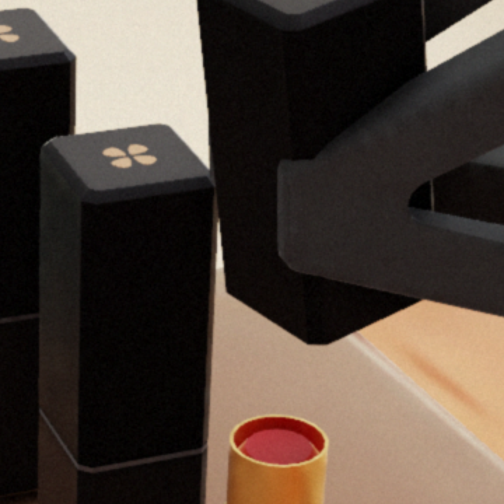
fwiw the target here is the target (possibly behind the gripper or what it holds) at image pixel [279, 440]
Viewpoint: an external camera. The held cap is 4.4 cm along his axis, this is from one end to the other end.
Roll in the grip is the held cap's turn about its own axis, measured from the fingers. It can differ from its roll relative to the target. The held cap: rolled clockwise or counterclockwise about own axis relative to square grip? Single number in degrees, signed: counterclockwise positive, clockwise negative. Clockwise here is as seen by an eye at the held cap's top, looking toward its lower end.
12.7
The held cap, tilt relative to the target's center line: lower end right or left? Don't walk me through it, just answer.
right
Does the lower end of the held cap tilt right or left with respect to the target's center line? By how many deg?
right, 7.2°
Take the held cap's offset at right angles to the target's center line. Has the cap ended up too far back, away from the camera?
No
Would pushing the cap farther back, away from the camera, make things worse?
No
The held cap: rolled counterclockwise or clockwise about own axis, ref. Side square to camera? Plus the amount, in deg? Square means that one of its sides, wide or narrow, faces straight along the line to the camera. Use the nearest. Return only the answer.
counterclockwise, 35.5°
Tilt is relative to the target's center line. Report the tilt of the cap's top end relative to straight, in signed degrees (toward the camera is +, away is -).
+3.0°
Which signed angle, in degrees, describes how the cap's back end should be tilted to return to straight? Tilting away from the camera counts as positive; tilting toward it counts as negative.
+3.0°
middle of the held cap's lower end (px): x=331, y=288
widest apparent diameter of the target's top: 99 px
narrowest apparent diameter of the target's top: 52 px
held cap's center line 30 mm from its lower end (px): x=315, y=75
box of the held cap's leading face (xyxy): [218, 230, 446, 350]
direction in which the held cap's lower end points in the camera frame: [0.08, 0.83, 0.56]
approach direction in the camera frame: [-0.05, 0.85, 0.52]
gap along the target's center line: 24 mm
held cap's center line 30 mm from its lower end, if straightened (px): x=347, y=70
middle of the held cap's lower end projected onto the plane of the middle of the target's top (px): x=319, y=447
